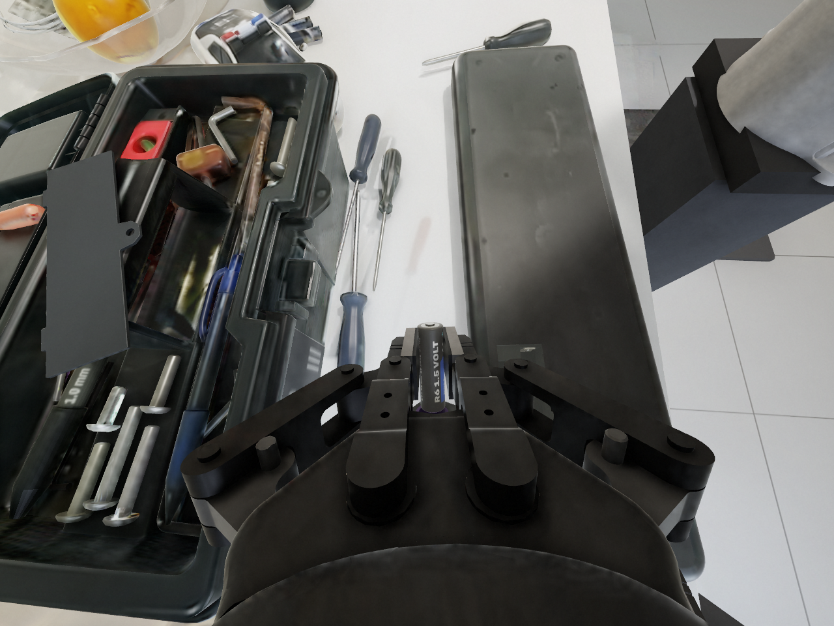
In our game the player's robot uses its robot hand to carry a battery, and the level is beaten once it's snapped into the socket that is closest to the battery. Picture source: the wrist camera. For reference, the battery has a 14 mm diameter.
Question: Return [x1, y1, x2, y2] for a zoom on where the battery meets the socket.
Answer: [380, 320, 500, 440]
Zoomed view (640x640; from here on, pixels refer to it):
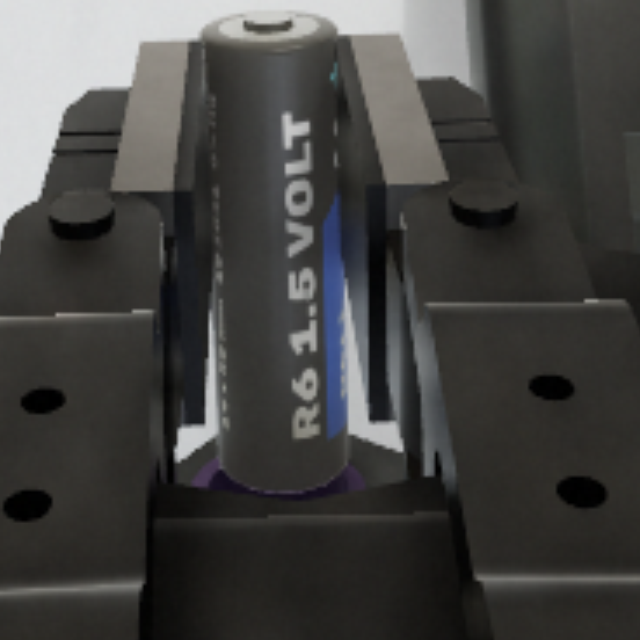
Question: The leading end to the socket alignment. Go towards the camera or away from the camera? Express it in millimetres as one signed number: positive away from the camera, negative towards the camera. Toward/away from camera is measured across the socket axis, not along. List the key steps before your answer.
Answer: Leading end at (283, 460), socket at (278, 489)
Gap along the axis ≈ 1.0 mm
Pushed straight in, it lands at (283, 469)
Its miss has a component of 20.4 px away from the camera
Scale that way ≈ 5.19 px/mm
Offset = 20.4 / 5.19 = 3.9 mm
Answer: -3.9
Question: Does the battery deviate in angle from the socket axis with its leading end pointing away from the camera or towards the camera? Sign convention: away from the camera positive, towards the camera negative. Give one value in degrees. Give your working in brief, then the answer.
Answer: If it were straight, the battery would be seen about 59° from end-on
It's seen about 59° from end-on
Its tail end leans 59 - 59 = 0°
Answer: 0
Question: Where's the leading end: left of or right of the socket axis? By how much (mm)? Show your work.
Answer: Leading end at (283, 460), socket at (278, 489)
Gap along the axis ≈ 1.0 mm
Pushed straight in, it lands at (283, 469)
Its miss has a component of 6.3 px right
Scale that way ≈ 9.41 px/mm
Offset = 6.3 / 9.41 = 0.7 mm
Answer: Right, 0.7 mm
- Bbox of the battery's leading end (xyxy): [218, 426, 348, 497]
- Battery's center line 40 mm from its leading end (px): (271, 106)
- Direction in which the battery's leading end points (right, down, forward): [0.04, 0.97, 0.23]
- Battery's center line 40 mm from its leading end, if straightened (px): (274, 105)
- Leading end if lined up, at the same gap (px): (277, 480)
